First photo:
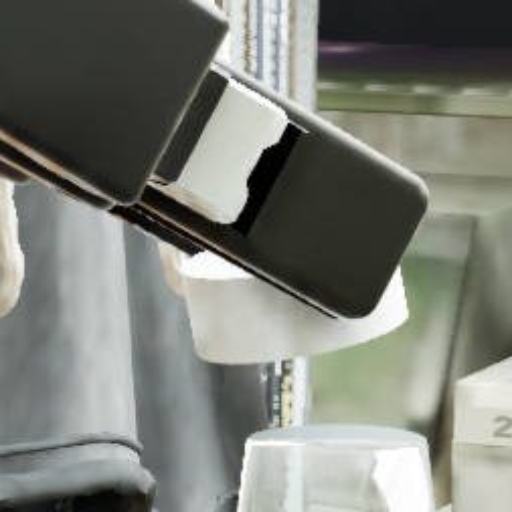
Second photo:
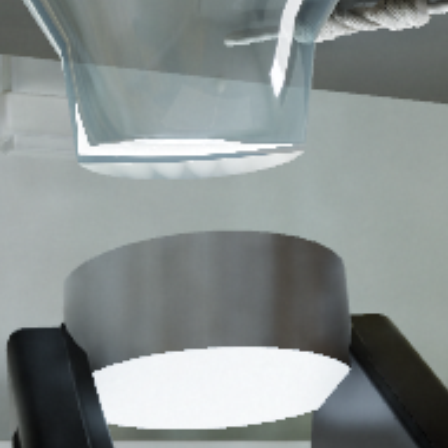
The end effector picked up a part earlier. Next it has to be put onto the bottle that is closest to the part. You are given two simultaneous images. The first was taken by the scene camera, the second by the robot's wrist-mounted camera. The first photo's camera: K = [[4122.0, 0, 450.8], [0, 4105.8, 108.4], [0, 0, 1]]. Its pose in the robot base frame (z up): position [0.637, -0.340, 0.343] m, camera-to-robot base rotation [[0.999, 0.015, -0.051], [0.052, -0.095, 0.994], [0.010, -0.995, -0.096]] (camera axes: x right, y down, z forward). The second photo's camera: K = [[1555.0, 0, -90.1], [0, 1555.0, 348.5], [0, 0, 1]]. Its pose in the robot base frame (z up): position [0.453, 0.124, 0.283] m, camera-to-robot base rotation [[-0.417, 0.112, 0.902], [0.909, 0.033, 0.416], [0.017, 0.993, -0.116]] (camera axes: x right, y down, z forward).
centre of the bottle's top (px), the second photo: [190, 154]
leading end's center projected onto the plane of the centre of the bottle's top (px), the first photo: [301, 442]
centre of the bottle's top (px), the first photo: [336, 439]
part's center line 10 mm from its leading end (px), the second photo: [208, 373]
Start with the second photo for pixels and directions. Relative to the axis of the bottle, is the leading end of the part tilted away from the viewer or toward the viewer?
away
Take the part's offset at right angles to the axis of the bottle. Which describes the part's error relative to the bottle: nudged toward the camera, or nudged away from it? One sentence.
It's nudged toward the camera.
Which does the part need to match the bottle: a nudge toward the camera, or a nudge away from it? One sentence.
It needs a nudge away from the camera.
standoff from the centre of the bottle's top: 15.3 mm
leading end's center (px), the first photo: [302, 332]
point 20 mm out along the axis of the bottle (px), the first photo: [337, 297]
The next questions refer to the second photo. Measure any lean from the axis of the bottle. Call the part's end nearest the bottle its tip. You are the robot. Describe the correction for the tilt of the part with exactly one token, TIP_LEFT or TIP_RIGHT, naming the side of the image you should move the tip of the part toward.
TIP_RIGHT
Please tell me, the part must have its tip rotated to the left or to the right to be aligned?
To the right.
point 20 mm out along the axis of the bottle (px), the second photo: [197, 333]
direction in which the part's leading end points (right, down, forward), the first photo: [0.17, 0.97, 0.17]
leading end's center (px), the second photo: [201, 283]
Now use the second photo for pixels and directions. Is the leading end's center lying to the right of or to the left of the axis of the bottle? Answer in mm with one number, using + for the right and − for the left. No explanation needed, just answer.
0.6
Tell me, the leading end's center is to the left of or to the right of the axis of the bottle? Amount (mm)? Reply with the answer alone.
0.6 mm right
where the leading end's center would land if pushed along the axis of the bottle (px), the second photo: [195, 142]
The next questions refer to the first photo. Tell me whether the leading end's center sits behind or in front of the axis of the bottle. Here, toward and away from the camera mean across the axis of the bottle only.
in front
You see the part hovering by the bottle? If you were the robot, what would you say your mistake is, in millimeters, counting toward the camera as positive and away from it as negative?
+2.1 mm
